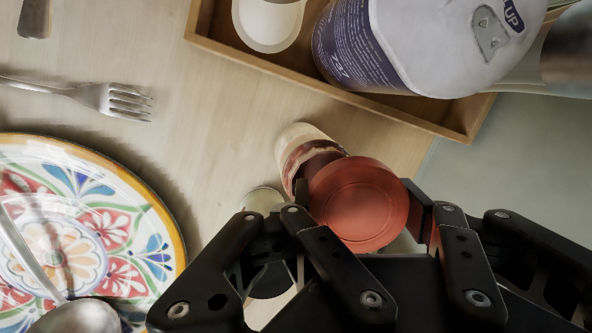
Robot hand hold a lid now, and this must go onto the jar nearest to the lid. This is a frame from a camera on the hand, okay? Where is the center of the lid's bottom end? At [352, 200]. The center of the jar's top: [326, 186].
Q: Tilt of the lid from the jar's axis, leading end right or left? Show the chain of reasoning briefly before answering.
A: Leading end at [352, 200]
10 mm back along its center line: [356, 209]
If it were straight, that would be at [359, 207]
The difference has a component of 2.4 px left
At about 1.75 px/mm, that's 2.4 / 1.75 = 1.4 mm
Its rear end leans asin(1.4 / 10) = 8° that way, so its leading end points right
Answer: Right

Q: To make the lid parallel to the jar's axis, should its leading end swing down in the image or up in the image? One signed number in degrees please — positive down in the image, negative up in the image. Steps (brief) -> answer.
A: Leading end at [352, 200]
10 mm back along its center line: [356, 209]
If it were straight, that would be at [359, 207]
The difference has a component of 1.3 px down in the image
At about 1.65 px/mm, that's 1.3 / 1.65 = 0.8 mm
Its rear end leans asin(0.8 / 10) = 5° that way, so its leading end points up in the image
Answer: 5
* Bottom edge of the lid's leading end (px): [349, 238]
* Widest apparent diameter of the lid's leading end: 96 px
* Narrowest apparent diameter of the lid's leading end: 82 px
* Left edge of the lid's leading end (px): [305, 199]
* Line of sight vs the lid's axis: 32°
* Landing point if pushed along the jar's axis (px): [341, 185]
